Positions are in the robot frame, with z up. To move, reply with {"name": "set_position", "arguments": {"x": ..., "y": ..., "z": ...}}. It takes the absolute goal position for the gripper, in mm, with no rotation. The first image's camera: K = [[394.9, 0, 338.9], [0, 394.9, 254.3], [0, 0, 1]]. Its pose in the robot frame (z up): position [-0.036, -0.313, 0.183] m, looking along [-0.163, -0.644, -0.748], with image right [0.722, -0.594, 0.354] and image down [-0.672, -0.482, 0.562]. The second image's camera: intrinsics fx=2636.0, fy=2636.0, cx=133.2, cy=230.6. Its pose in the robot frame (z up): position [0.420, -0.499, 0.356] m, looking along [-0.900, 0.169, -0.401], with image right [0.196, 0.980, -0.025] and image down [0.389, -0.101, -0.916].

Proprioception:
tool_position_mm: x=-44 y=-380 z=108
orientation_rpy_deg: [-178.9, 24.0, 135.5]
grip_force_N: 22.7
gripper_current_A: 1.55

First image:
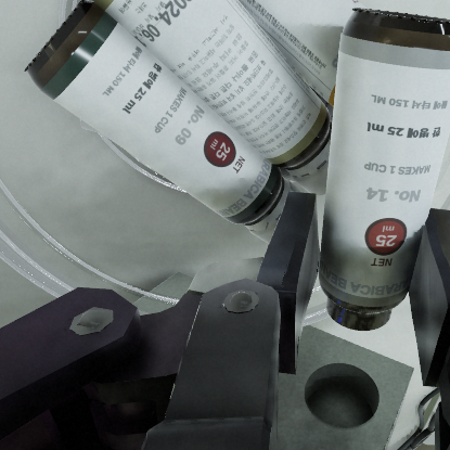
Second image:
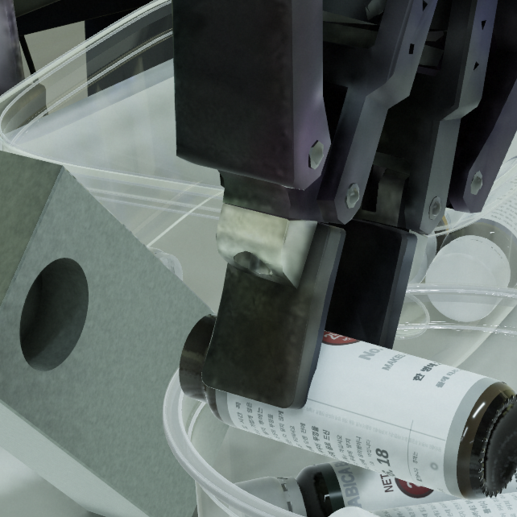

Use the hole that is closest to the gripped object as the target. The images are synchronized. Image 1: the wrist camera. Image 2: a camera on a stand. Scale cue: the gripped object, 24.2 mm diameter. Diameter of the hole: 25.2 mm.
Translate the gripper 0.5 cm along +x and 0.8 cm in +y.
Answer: {"name": "set_position", "arguments": {"x": -39, "y": -372, "z": 108}}
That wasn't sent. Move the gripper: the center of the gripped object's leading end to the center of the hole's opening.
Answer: {"name": "set_position", "arguments": {"x": -72, "y": -407, "z": 108}}
